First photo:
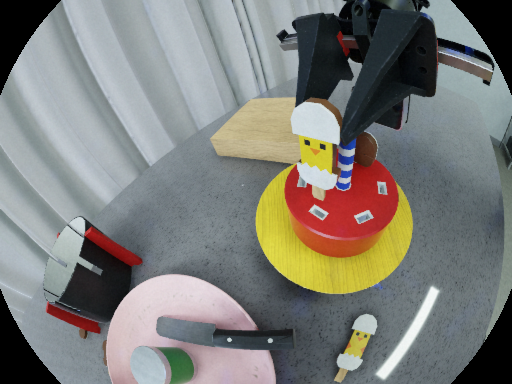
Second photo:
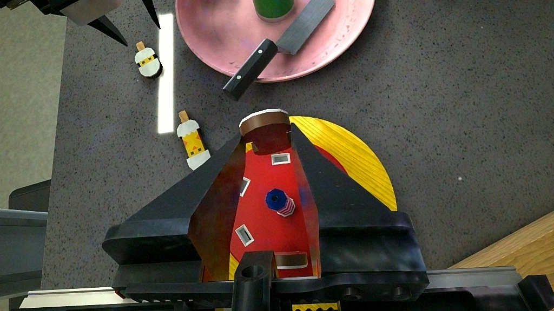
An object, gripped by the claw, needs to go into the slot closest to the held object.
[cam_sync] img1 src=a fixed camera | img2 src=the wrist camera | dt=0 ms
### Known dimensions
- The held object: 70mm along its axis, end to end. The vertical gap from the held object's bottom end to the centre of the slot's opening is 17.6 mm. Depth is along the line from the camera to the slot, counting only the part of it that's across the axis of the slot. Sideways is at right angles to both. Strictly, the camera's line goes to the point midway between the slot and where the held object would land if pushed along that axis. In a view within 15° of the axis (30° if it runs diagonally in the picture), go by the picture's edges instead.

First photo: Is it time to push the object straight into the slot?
No. Roll the object 9 degrees clockwise, as seen from its top. Then slide it straight in.

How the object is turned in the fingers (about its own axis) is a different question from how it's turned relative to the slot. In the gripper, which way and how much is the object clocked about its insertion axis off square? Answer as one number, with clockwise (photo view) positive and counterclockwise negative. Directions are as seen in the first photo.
-11°
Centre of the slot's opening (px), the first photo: (318, 212)
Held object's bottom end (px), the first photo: (318, 198)
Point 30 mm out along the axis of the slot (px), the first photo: (318, 186)
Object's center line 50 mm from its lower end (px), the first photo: (317, 136)
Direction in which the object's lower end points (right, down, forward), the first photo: [0.24, 0.66, 0.71]
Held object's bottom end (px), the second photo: (277, 152)
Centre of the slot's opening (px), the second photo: (280, 158)
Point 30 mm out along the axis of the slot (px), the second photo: (275, 148)
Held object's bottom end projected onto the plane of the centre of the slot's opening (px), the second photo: (280, 158)
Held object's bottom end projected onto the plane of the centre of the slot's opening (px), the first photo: (318, 212)
